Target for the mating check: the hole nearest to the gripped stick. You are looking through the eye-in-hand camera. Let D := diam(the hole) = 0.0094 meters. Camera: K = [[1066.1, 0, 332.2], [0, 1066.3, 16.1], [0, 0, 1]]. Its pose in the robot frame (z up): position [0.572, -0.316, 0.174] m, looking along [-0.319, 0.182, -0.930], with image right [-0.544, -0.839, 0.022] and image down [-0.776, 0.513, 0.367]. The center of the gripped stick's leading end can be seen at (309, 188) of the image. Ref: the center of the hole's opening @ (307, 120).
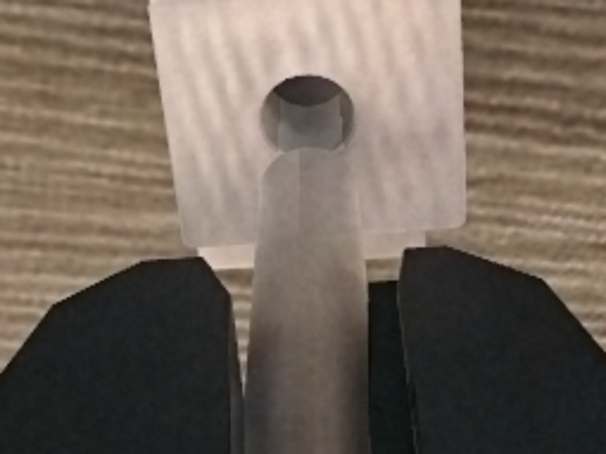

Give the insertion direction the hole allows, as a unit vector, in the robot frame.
[0.00, 0.00, -1.00]

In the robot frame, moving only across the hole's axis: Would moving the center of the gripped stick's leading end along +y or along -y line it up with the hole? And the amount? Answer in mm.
1 mm -y

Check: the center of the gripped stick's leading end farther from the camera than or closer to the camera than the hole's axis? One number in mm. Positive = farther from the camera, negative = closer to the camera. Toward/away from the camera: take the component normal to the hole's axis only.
+2

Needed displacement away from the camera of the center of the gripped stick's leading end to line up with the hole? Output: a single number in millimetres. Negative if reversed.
-2

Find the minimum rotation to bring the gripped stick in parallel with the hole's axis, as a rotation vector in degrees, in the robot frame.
[0, 0, 0]

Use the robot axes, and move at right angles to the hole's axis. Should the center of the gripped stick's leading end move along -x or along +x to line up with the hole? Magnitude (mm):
2 mm +x
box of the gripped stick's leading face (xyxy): [260, 145, 357, 230]
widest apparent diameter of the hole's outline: 95 px
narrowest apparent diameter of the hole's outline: 85 px
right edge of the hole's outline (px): (355, 120)
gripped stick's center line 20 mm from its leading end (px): (309, 324)
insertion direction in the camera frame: [-0.02, -0.37, 0.93]
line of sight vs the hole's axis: 27 degrees
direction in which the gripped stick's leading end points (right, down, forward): [-0.02, -0.37, 0.93]
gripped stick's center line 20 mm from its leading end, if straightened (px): (309, 323)
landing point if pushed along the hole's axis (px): (308, 141)
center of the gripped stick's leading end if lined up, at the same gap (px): (308, 165)
